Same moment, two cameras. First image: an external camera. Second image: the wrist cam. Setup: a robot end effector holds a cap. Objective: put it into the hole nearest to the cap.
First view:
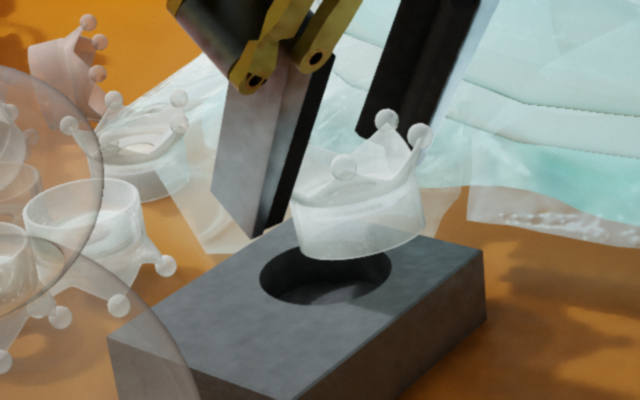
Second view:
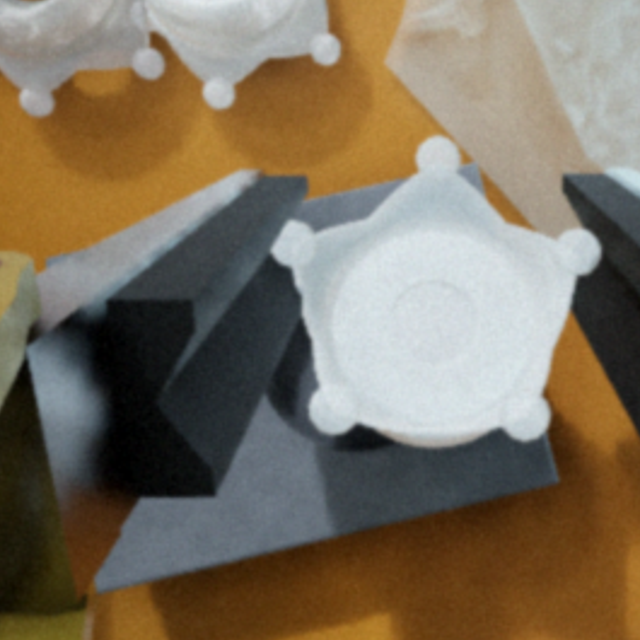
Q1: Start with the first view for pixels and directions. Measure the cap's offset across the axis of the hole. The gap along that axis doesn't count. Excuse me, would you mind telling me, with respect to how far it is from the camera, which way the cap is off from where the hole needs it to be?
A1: Too far from the camera
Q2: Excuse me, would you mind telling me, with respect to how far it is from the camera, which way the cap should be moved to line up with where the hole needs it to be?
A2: Nearer the camera
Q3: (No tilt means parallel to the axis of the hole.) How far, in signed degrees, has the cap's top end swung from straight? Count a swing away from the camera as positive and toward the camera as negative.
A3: +9°
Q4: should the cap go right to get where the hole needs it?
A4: no
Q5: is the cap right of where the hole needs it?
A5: yes
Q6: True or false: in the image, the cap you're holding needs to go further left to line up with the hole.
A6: True
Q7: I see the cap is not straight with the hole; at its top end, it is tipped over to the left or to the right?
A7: It is tipped to the left.
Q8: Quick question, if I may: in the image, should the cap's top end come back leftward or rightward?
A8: It should come back 6° rightward.
